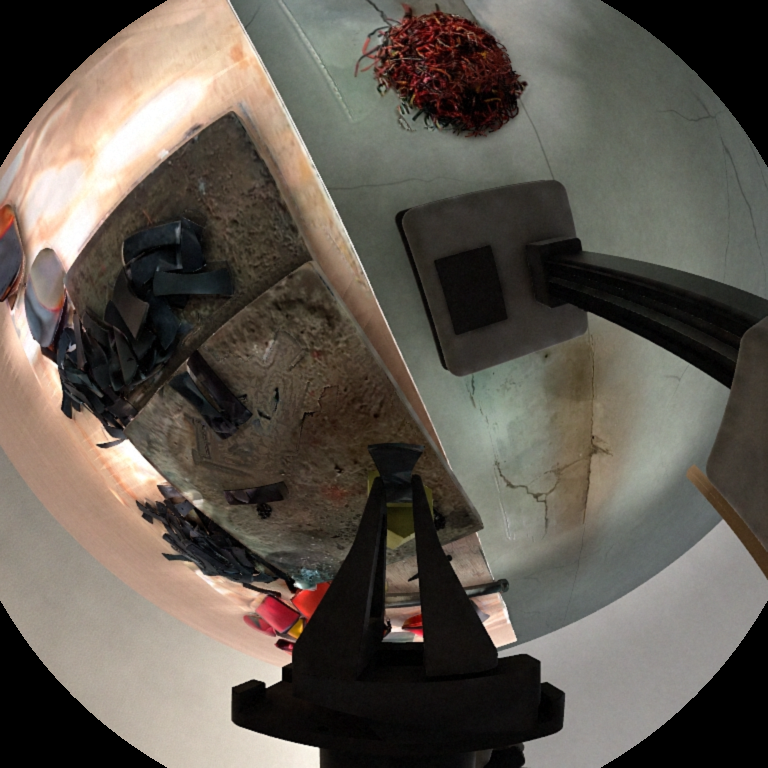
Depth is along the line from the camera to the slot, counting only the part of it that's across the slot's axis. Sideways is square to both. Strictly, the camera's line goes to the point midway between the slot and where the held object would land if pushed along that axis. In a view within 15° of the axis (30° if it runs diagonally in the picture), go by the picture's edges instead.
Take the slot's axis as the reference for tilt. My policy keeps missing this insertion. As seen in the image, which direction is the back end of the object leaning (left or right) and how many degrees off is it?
Left, 11.3 degrees
